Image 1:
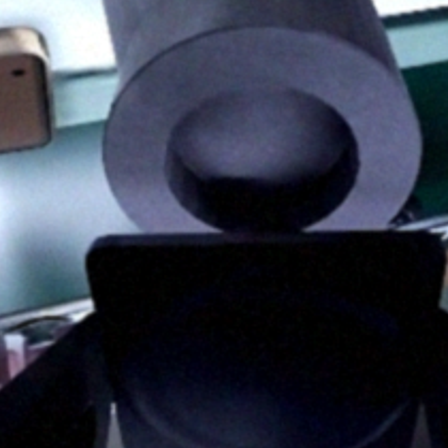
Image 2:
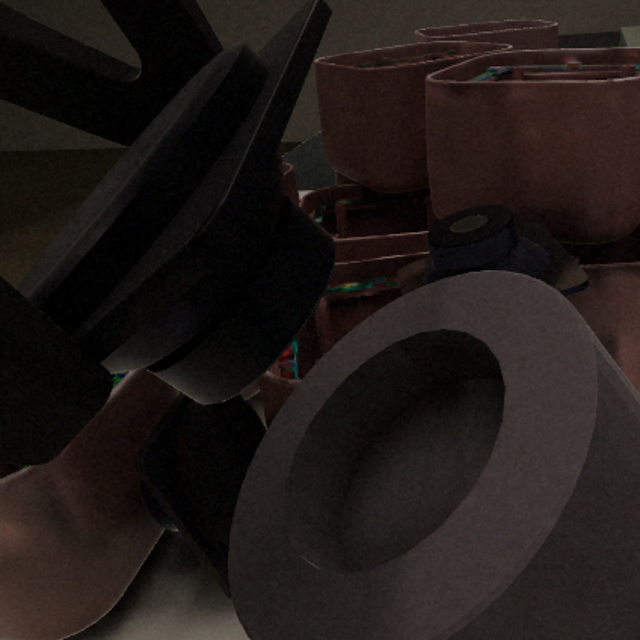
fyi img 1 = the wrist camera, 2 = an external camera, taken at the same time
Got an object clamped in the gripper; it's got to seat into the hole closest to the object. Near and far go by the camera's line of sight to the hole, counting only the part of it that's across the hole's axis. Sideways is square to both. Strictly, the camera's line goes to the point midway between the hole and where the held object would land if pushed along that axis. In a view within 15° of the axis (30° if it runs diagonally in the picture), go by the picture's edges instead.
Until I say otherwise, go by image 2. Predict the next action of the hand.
Tilt the object's back end 3° up in the image and 3° towards the camera, pivoting on its leading end. Move the object 0.21 cm down in the image. Then push it straight in.
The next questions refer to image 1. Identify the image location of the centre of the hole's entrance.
(260,167)
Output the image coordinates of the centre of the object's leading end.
(263,277)
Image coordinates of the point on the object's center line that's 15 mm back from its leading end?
(265,340)
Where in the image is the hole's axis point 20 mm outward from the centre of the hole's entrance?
(262,231)
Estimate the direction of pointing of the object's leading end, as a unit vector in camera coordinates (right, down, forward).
[0.02, -0.53, 0.85]
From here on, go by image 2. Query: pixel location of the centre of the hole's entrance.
(384,439)
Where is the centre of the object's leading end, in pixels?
(264,317)
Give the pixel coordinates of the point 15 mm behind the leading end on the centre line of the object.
(170,245)
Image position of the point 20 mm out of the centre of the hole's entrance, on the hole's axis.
(297,365)
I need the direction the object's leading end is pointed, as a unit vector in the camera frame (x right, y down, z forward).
[0.67, 0.56, 0.49]
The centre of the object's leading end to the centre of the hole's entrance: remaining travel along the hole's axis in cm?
2.93 cm
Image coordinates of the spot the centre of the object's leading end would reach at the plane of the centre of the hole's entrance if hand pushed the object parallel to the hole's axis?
(398,433)
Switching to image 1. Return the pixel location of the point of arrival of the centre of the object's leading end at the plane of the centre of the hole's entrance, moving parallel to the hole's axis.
(260,176)
